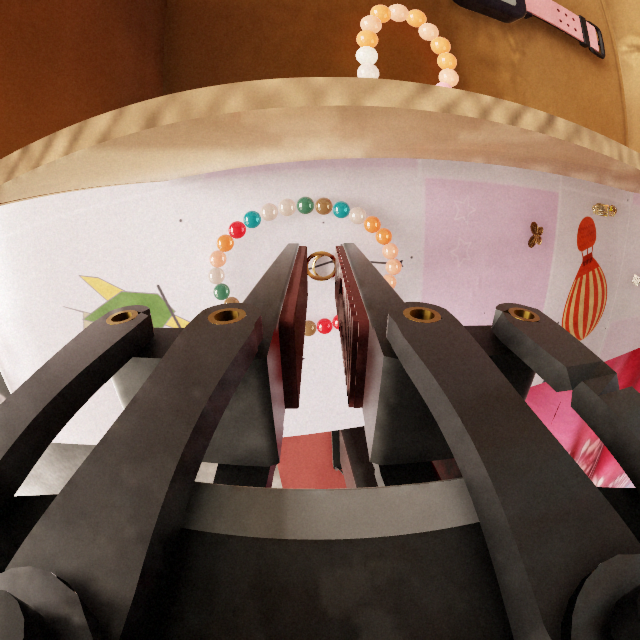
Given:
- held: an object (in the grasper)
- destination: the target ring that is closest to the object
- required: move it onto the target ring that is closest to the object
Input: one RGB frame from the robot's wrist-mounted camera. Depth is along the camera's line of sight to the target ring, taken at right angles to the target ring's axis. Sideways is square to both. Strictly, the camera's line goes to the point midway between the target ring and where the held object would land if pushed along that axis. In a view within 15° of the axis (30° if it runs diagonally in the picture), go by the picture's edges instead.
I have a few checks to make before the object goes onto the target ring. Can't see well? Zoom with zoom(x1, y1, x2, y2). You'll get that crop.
zoom(260, 200, 360, 300)
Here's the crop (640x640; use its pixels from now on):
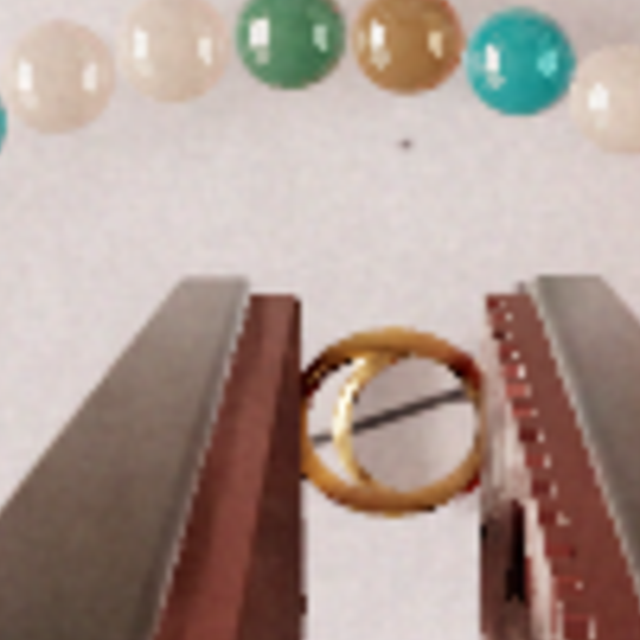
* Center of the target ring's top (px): (418, 424)
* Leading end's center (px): (397, 412)
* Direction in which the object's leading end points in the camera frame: [-0.01, -0.63, 0.78]
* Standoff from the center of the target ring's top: 2.09 cm
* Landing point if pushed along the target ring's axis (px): (355, 340)
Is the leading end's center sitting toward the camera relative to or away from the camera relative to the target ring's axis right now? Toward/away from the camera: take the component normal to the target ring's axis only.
Toward
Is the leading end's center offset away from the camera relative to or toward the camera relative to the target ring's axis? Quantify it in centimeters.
Toward, 0.76 cm
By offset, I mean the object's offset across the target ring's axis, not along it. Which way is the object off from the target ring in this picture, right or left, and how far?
Left, 0.7 mm
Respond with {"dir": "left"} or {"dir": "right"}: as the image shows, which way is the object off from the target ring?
{"dir": "left"}
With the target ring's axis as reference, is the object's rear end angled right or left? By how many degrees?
Unclear from this view: somewhere between 32° left and 2° left. I'd look again from closer, or from another side.
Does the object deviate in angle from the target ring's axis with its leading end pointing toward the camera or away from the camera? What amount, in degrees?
Unclear from this view: somewhere between 31° toward and 2° toward. I'd look again from closer, or from another side.
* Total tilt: 16°
